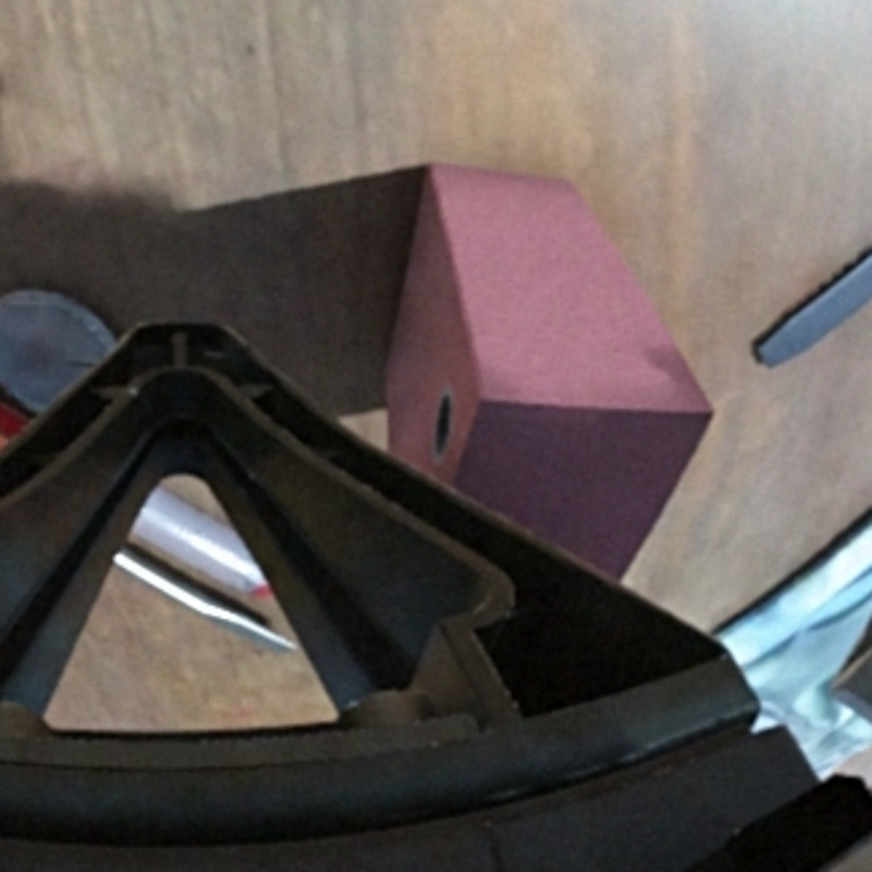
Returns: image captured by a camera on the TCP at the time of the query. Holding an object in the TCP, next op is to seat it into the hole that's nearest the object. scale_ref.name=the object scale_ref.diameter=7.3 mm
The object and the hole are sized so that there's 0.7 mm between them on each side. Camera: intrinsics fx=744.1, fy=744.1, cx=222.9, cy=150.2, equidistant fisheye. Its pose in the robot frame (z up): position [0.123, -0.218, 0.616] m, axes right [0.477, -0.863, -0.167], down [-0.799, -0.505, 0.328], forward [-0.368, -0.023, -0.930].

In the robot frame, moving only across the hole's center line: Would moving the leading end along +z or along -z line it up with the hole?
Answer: +z

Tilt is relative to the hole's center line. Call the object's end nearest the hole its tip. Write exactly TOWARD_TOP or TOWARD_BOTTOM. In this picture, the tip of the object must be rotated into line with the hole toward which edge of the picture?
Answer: TOWARD_BOTTOM

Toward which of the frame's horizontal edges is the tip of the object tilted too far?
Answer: Toward the top edge

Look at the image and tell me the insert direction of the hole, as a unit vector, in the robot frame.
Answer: [0.42, -0.91, 0.00]

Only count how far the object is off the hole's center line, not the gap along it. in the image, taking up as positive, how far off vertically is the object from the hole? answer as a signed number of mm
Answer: +3 mm

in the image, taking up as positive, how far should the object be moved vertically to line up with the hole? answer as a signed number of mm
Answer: -3 mm

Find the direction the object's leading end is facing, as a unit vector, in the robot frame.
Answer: [0.47, -0.88, -0.06]

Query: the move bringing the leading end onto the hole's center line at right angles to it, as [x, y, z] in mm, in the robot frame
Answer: [-1.7, -0.8, 2.2]

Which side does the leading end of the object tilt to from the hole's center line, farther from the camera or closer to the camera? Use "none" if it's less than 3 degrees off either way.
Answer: none
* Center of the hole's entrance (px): (442, 425)
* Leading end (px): (234, 377)
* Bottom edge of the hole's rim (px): (438, 457)
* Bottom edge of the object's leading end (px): (231, 404)
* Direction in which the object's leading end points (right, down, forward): [0.99, 0.05, -0.10]
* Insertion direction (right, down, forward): [0.98, 0.12, -0.13]
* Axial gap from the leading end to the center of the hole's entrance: 28 mm
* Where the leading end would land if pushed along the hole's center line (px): (444, 404)
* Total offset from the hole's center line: 3 mm
